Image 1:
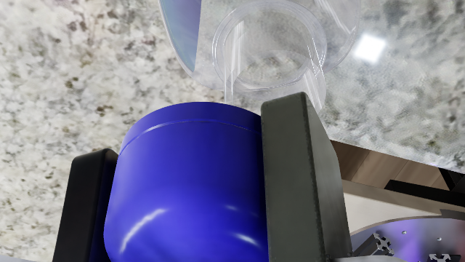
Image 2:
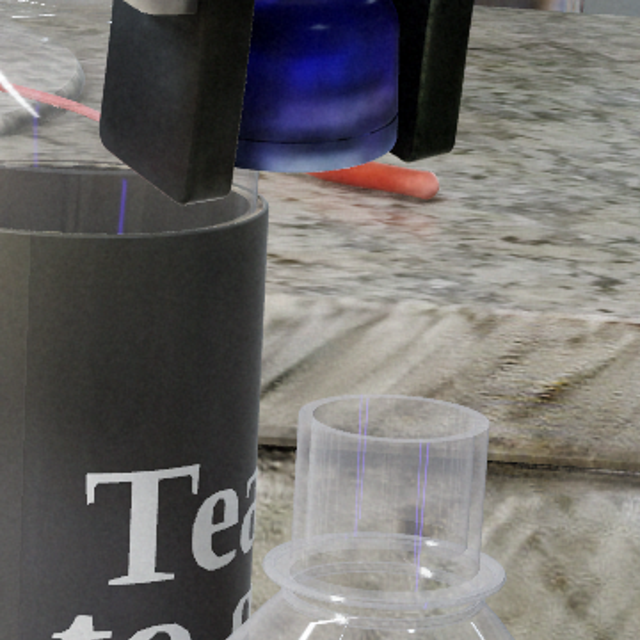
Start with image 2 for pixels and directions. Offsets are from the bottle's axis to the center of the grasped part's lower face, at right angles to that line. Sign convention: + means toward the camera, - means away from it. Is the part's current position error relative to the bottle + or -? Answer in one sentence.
The error is -.
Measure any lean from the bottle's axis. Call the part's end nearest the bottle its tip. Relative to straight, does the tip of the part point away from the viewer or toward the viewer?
away
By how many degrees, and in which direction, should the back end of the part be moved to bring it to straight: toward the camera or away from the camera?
9°, away from the camera
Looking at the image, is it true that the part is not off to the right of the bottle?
Yes
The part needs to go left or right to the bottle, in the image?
Right
